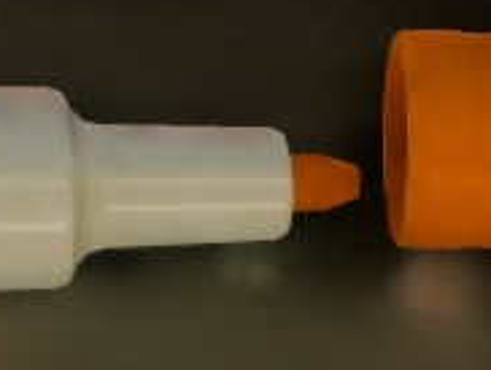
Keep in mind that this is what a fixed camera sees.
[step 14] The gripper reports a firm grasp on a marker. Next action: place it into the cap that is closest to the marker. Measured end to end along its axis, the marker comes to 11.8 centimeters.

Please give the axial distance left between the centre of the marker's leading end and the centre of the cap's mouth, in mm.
3.0 mm

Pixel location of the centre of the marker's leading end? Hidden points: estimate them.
(357, 181)

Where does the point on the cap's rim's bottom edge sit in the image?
(395, 223)

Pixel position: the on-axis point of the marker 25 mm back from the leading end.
(59, 192)

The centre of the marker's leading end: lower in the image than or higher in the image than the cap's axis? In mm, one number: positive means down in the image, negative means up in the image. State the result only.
3.6

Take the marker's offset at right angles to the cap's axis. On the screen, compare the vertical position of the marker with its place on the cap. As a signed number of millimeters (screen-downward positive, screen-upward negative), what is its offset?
+3.6 mm

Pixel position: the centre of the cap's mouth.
(395, 138)

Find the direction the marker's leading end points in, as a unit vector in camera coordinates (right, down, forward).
[1.00, -0.03, 0.02]

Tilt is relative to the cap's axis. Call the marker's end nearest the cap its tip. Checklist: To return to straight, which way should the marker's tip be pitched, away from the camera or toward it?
The tip should be pitched 9° toward the camera.

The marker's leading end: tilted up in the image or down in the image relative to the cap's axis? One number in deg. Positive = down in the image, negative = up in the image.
-3

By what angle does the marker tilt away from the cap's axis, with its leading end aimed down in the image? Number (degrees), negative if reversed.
-3

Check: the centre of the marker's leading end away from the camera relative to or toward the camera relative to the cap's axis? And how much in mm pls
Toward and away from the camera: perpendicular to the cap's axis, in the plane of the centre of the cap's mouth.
away, 0.7 mm

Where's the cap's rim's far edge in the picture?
(385, 139)

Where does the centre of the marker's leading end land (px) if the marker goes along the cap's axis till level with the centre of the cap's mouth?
(394, 182)
